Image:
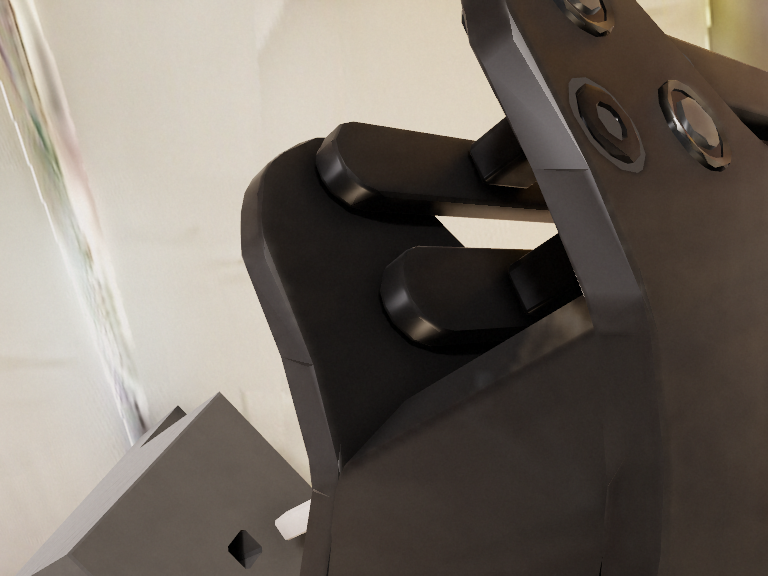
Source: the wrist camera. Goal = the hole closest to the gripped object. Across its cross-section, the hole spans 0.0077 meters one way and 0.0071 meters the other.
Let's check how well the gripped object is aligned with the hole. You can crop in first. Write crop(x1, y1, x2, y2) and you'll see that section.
crop(210, 466, 320, 576)
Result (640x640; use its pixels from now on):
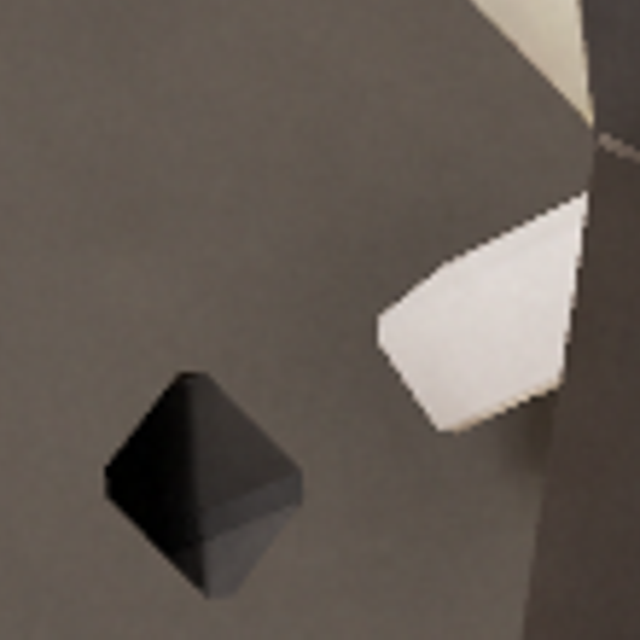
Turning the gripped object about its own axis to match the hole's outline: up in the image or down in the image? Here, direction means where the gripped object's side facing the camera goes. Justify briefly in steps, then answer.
Across its leading end, its midline runs from [410, 292] to [487, 406]
Matched to the hole, that would run from [401, 302] to [496, 396]
So it's rolled about 13° up in the image
Answer: down
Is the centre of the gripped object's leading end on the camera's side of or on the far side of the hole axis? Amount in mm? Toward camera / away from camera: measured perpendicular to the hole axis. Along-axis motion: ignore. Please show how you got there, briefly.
Leading end at [448, 349], hole at [205, 483]
Gap along the axis ≈ 17.6 mm
Pushed straight in, it lands at [232, 445]
Its miss has a component of 38.8 px away from the camera
Scale that way ≈ 21.08 px/mm
Offset = 38.8 / 21.08 = 1.8 mm
Answer: far side, 1.8 mm
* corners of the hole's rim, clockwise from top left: [190, 357], [315, 484], [221, 613], [92, 483]
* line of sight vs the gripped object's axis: 32°
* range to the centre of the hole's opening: 23.0 cm
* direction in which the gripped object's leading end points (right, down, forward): [-0.56, 0.43, 0.71]
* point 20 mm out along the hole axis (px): [454, 375]
